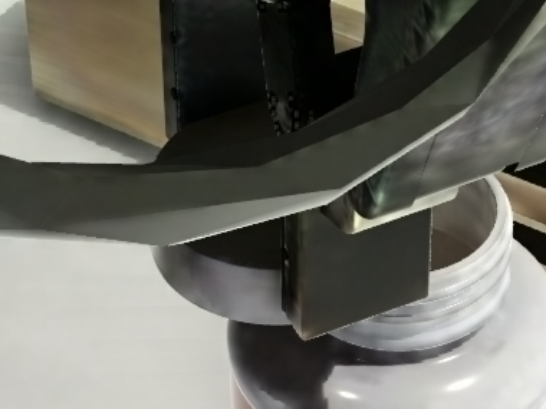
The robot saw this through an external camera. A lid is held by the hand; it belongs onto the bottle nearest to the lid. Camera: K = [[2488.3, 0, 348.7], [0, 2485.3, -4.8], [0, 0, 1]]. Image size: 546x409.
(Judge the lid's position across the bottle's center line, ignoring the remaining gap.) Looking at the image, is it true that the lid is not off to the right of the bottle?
Yes

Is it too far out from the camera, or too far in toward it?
Too far in toward the camera, 12 mm.

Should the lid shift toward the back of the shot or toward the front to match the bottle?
Toward the back

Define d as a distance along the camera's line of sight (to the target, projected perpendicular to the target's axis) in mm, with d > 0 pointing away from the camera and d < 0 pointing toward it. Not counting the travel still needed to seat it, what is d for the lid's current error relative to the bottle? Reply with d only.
-12
